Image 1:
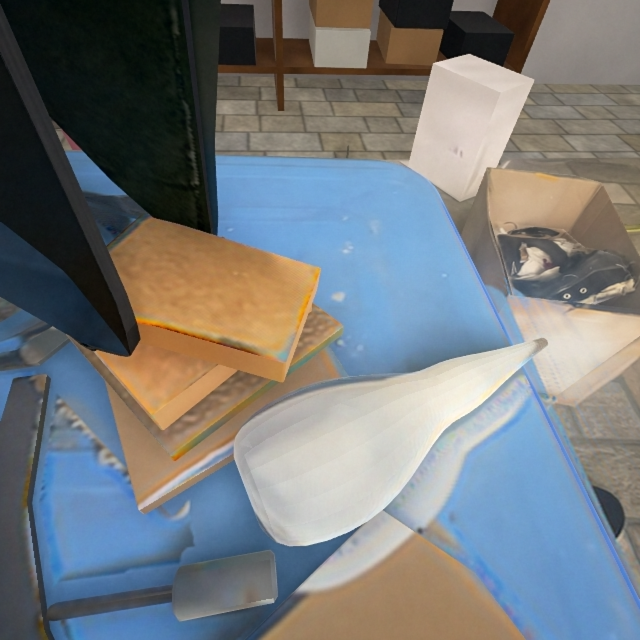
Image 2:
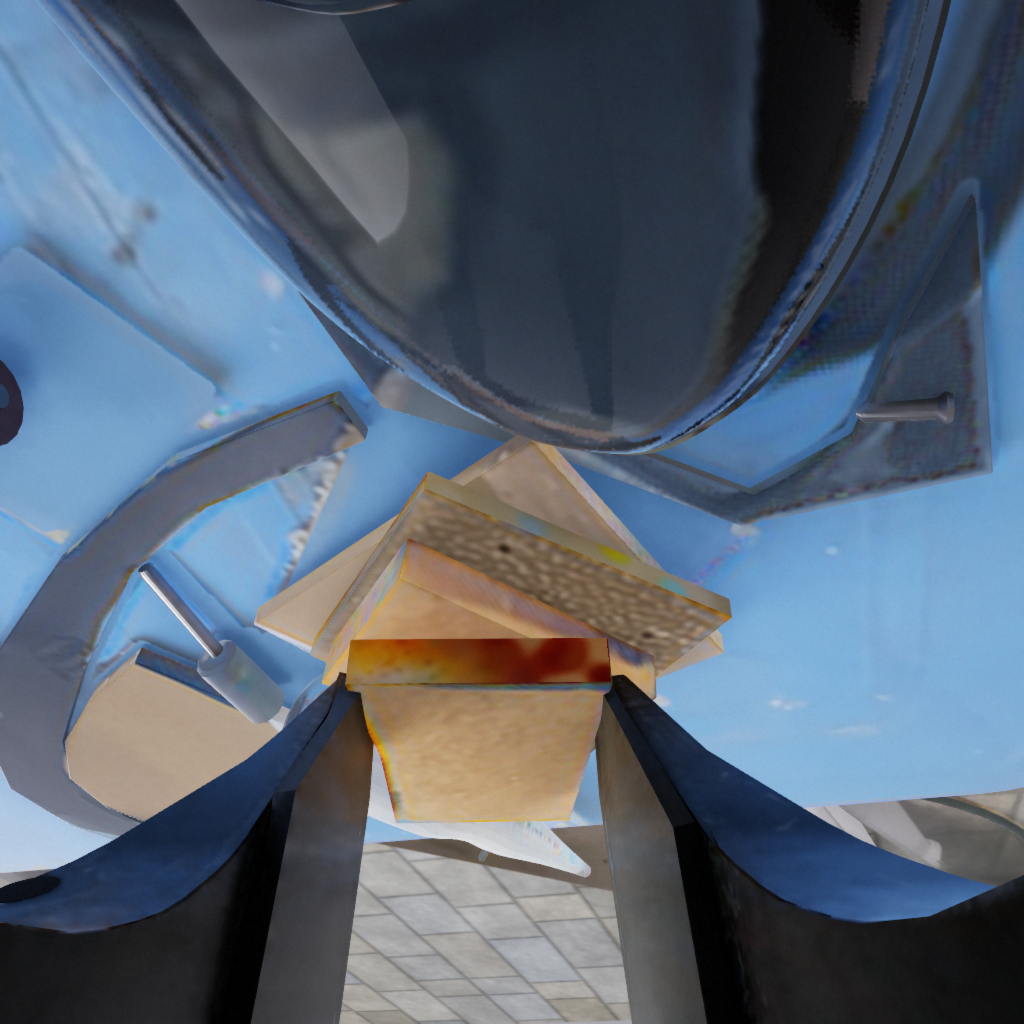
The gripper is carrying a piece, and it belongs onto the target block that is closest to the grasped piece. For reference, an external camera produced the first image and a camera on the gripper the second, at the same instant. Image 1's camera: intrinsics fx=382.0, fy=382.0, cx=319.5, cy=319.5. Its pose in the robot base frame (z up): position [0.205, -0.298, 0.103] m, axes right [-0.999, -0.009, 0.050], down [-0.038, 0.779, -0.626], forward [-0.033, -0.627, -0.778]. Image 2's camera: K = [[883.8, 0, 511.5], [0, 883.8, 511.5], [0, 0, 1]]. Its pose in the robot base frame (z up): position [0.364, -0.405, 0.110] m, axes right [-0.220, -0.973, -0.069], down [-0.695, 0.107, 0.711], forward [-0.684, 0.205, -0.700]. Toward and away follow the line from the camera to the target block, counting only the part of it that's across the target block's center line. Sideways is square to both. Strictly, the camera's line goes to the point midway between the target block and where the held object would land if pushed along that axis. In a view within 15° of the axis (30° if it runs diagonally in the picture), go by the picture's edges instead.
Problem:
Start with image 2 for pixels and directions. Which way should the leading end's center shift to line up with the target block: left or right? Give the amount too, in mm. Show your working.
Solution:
Leading end at [481, 721], target block at [494, 687]
Gap along the axis ≈ 5.7 mm
Pushed straight on, it lands at [484, 693]
Its miss has a component of 9.1 px left
Scale that way ≈ 5.52 px/mm
Offset = 9.1 / 5.52 = 1.6 mm
=> 1.6 mm right
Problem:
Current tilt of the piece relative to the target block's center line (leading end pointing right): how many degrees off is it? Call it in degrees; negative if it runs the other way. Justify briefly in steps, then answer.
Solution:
Leading end at [481, 721]
10 mm back along its center line: [481, 774]
If it were straight, that would be at [475, 772]
The difference has a component of 5.5 px right
At about 5.88 px/mm, that's 5.5 / 5.88 = 0.9 mm
Its tail end leans asin(0.9 / 10) = 5° that way, so its leading end points left
=> -5
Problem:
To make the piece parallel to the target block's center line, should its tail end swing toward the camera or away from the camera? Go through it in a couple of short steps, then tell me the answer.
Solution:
Leading end at [481, 721]
10 mm back along its center line: [481, 774]
If it were straight, that would be at [475, 772]
The difference has a component of 1.9 px away from the camera
At about 2.86 px/mm, that's 1.9 / 2.86 = 0.7 mm
Its tail end leans asin(0.7 / 10) = 4° that way, so its leading end points toward the camera
=> toward
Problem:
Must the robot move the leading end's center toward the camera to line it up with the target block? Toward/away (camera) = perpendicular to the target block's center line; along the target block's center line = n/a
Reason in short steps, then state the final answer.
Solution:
Image 2: leading end at [481, 721], target block at [494, 687]
Image 1: leading end at [203, 302], target block at [203, 309]
Let g be the gap along the axis, d the offset away from image 2's camera, and s the offset to the right in image 2
s ≈ -1.7 mm
In image 2 it looks 6.0 mm out along the axis: 0.84 g + 0.55 d = 6.0
In image 1 it looks 1.8 mm out along the axis: 0.67 g - 0.48 d + 0.57 s = 1.8
Solving: g = 5.7 mm, d = 2.2 mm
=> yes
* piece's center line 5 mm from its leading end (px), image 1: [201, 288]
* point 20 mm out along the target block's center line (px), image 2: [483, 791]
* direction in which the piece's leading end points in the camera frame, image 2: [-0.02, -0.76, 0.65]
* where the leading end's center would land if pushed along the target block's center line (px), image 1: [207, 316]
